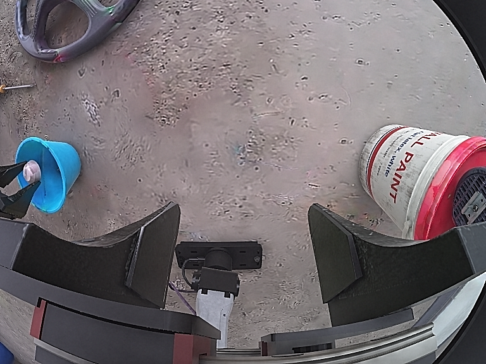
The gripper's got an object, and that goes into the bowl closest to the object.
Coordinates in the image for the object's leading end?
(33, 172)
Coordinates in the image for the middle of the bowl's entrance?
(42, 174)
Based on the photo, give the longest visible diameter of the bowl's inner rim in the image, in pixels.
66 px
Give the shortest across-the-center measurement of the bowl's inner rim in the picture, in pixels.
39 px
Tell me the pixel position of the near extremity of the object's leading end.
(40, 168)
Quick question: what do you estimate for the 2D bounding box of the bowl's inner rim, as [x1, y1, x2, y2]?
[22, 141, 65, 205]
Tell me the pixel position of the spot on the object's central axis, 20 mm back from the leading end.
(27, 174)
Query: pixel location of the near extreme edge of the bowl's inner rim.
(61, 165)
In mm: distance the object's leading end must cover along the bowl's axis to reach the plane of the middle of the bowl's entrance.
Unclear at this size: about 4 to 60 mm. A closer look would help.
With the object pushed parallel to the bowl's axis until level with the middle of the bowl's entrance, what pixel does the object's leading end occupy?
(37, 170)
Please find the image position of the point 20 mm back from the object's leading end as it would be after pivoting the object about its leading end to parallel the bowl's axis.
(27, 175)
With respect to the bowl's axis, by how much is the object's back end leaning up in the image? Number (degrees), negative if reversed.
4
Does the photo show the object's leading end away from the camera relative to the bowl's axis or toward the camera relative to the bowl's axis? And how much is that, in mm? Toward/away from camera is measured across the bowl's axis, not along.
Hard to tell from this view: probably between 5.0 mm away and 21.0 mm away. I'd look again from closer, or from another side.
